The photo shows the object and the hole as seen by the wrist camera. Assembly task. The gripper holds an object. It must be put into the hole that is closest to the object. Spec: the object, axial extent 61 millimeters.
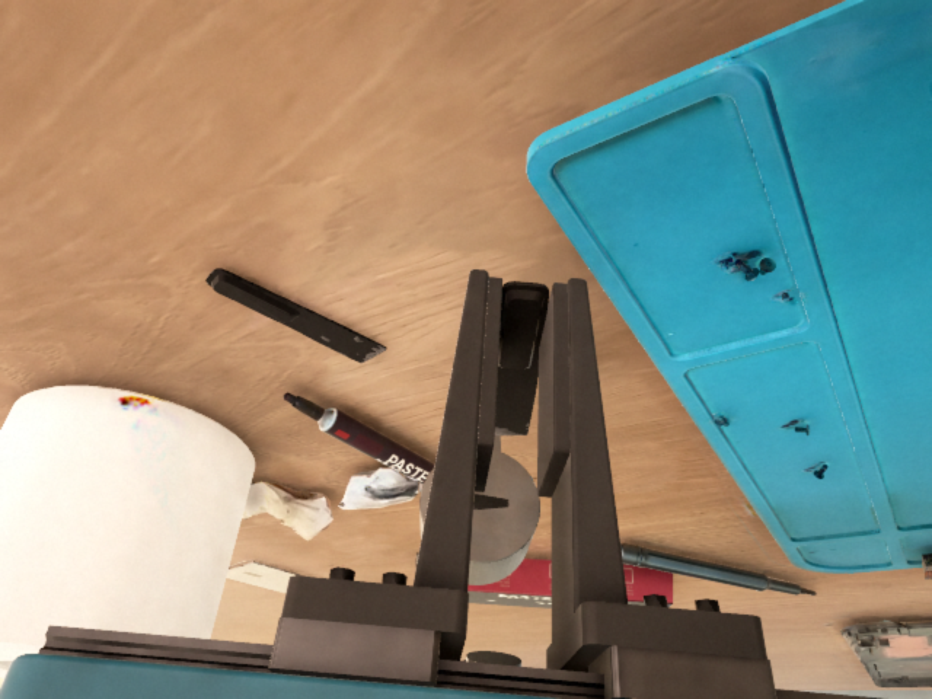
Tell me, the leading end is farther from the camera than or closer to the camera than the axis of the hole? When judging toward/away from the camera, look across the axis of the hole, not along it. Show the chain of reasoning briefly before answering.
Leading end at [500, 435], hole at [480, 502]
Gap along the axis ≈ 26.7 mm
Pushed straight in, it lands at [492, 473]
Its miss has a component of 30.3 px farther from the camera
Scale that way ≈ 2.99 px/mm
Offset = 30.3 / 2.99 = 10.1 mm
Final answer: Farther

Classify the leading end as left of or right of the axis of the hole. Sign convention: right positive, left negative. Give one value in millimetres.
+2.2

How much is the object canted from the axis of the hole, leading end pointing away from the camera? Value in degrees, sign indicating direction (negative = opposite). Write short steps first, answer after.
If it were straight, the object would be seen about 27° from end-on
It's seen about 32° from end-on
Its tail end leans 32 - 27 = 5° farther from the camera, so its leading end points closer to the camera
Final answer: -5

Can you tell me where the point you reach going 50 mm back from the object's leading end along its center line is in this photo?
[521, 319]

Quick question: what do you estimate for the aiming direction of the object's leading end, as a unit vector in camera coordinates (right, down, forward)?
[-0.06, 0.63, 0.78]

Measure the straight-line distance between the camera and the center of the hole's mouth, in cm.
21.6 cm
